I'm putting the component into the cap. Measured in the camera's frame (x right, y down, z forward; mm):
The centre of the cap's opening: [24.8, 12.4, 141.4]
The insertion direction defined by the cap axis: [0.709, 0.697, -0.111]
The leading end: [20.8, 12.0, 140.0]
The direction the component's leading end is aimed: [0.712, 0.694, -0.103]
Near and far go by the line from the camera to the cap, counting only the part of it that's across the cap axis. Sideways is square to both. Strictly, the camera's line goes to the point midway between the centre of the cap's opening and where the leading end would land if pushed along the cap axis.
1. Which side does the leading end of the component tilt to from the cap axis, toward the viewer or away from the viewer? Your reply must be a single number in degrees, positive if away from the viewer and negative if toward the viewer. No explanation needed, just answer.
0
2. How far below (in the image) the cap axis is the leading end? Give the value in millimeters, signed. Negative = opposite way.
2.4
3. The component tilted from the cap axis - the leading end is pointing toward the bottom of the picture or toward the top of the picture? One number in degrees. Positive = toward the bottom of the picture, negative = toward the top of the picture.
0
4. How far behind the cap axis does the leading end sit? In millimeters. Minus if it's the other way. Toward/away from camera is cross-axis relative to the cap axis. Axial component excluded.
-1.9
